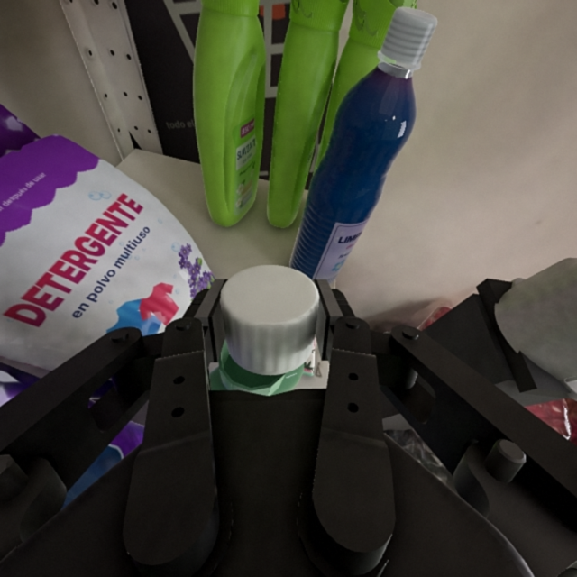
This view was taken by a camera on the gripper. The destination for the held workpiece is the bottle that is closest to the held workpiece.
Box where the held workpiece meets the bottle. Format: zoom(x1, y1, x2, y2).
zoom(180, 240, 340, 400)
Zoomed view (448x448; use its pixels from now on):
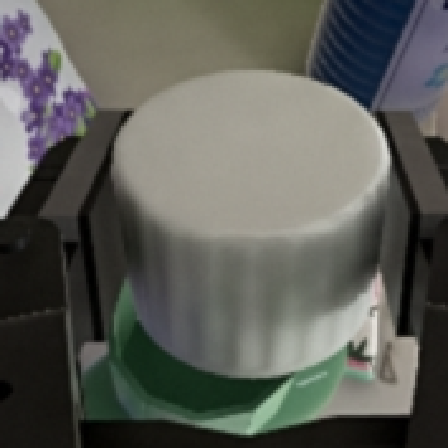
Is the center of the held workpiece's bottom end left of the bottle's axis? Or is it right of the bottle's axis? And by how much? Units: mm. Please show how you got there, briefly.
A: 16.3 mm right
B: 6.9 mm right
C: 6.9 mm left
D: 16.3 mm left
Bottom at (254, 277), bottle at (209, 313)
Gap along the axis ≈ 6.2 mm
Pushed straight on, it lands at (251, 290)
Its miss has a component of 37.2 px right
Scale that way ≈ 5.42 px/mm
Offset = 37.2 / 5.42 = 6.9 mm
So: B
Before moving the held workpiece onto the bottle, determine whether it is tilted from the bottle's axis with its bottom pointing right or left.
Right
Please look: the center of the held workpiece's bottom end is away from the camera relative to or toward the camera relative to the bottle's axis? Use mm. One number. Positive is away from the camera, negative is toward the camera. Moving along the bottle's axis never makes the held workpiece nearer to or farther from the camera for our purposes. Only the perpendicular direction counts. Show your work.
Bottom at (254, 277), bottle at (209, 313)
Gap along the axis ≈ 6.2 mm
Pushed straight on, it lands at (251, 290)
Its miss has a component of 29.8 px away from the camera
Scale that way ≈ 5.17 px/mm
Offset = 29.8 / 5.17 = 5.8 mm
So: +5.8
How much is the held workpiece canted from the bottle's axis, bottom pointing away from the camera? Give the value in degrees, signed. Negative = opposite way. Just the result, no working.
-16
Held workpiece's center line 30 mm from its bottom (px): (254, 153)
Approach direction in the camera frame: [-0.15, 0.55, 0.82]
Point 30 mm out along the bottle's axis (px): (217, 243)
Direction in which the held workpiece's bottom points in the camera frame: [-0.04, 0.77, 0.64]
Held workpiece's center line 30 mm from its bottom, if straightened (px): (273, 198)
